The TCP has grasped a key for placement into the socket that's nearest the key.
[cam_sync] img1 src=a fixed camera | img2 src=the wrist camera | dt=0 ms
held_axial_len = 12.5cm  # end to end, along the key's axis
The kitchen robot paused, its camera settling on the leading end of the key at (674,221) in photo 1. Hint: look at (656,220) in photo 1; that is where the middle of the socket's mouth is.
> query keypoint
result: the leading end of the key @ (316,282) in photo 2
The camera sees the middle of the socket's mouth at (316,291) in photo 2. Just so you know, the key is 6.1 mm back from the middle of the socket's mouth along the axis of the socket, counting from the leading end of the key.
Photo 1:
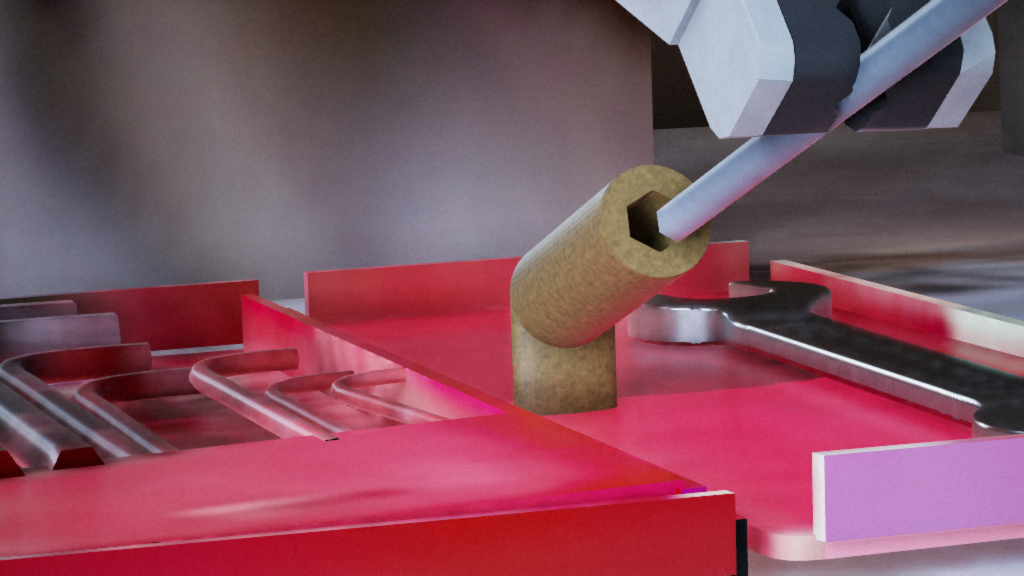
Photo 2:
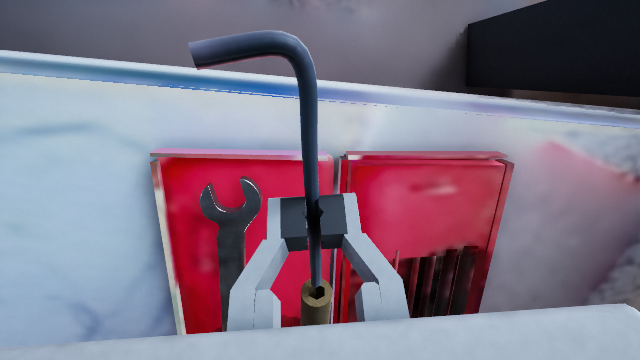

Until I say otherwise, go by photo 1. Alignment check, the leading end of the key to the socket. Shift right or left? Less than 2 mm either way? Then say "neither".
neither
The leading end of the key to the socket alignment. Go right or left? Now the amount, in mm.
Left, 0.6 mm
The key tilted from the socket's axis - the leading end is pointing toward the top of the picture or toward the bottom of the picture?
Down
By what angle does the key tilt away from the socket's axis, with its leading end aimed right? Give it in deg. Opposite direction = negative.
-3
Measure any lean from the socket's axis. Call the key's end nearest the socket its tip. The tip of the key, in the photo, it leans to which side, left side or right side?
left
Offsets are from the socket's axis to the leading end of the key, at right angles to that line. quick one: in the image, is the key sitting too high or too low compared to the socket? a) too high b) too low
b
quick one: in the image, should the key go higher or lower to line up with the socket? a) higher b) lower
a
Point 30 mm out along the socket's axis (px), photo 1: (731,162)
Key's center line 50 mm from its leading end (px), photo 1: (829,106)
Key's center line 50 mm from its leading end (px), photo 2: (312,220)
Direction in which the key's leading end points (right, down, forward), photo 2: [0.02, 0.75, 0.66]
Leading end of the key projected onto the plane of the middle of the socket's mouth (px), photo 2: (315,288)
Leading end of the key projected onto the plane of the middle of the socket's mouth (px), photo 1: (660,233)
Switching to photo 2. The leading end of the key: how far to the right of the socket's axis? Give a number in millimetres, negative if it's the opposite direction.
-0.5
